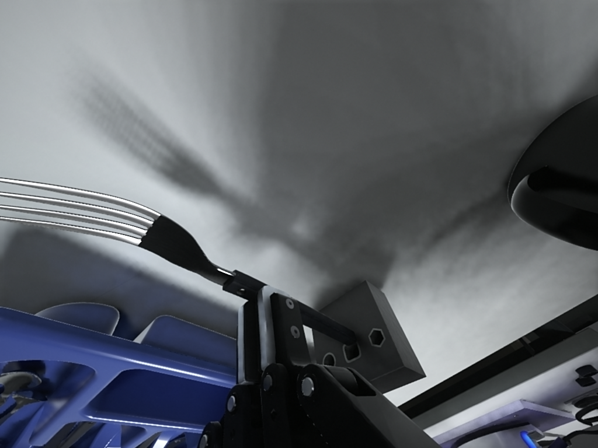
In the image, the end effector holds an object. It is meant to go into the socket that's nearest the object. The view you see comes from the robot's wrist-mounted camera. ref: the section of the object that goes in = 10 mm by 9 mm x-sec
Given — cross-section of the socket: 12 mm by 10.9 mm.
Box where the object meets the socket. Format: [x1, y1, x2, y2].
[310, 300, 410, 400]
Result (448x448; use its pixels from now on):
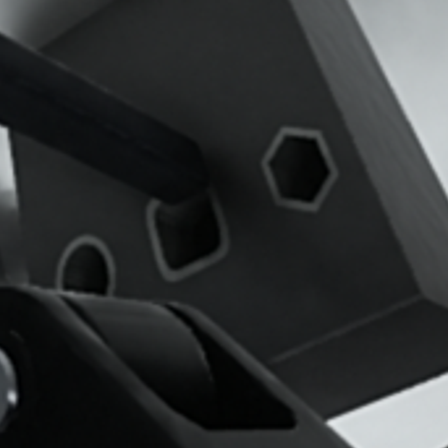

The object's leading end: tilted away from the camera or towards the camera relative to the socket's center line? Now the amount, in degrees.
away, 1°

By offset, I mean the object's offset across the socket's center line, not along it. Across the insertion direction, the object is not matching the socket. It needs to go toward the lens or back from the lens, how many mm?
Toward the lens, 2 mm.

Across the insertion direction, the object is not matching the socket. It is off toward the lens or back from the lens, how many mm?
Back from the lens, 2 mm.

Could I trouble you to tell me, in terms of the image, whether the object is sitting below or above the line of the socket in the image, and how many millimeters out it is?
Above, 7 mm

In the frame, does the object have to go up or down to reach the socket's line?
It has to go down in the frame.

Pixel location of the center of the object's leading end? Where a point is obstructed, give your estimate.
(184, 173)

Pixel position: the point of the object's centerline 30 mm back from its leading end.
(72, 121)

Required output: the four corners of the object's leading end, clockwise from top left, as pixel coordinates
(155, 160), (199, 136), (215, 187), (169, 211)

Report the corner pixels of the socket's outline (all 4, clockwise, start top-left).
(150, 207), (204, 177), (225, 247), (167, 276)

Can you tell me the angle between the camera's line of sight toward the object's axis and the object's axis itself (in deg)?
37°

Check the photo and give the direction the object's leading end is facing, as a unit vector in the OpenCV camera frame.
[0.71, 0.54, 0.46]

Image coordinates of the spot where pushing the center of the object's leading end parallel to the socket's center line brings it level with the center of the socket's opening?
(188, 175)
